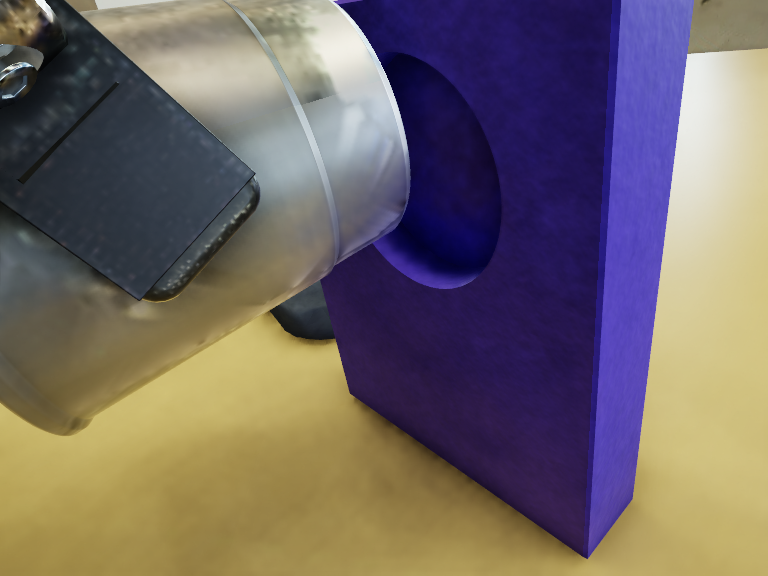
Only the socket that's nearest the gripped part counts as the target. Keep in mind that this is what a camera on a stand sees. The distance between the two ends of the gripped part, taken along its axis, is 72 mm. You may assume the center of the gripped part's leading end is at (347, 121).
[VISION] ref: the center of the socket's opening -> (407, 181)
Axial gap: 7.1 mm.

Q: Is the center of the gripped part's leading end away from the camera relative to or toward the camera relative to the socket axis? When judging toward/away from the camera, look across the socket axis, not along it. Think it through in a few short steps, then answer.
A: Leading end at (347, 121), socket at (407, 181)
Gap along the axis ≈ 7.1 mm
Pushed straight in, it lands at (372, 112)
Its miss has a component of 7.7 px away from the camera
Scale that way ≈ 2.83 px/mm
Offset = 7.7 / 2.83 = 2.7 mm
Answer: Away

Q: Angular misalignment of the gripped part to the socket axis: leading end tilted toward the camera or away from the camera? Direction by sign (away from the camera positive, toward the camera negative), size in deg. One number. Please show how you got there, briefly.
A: If it were straight, the gripped part would be seen about 55° from end-on
It's seen about 66° from end-on
Its rear end leans 66 - 55 = 11° away from the camera, so its leading end points toward the camera
Answer: -11

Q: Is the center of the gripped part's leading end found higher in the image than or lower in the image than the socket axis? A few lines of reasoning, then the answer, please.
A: Leading end at (347, 121), socket at (407, 181)
Gap along the axis ≈ 7.1 mm
Pushed straight in, it lands at (372, 112)
Its miss has a component of 76.9 px up in the image
Scale that way ≈ 4.68 px/mm
Offset = 76.9 / 4.68 = 16.4 mm
Answer: Higher

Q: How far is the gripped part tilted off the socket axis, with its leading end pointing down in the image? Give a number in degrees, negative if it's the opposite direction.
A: -1

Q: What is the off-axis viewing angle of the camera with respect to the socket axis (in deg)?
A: 51 degrees

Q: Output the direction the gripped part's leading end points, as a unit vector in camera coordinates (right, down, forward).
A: [0.83, -0.45, 0.34]

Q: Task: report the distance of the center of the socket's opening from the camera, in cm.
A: 11.7 cm

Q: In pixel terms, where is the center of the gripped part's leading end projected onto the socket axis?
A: (383, 192)
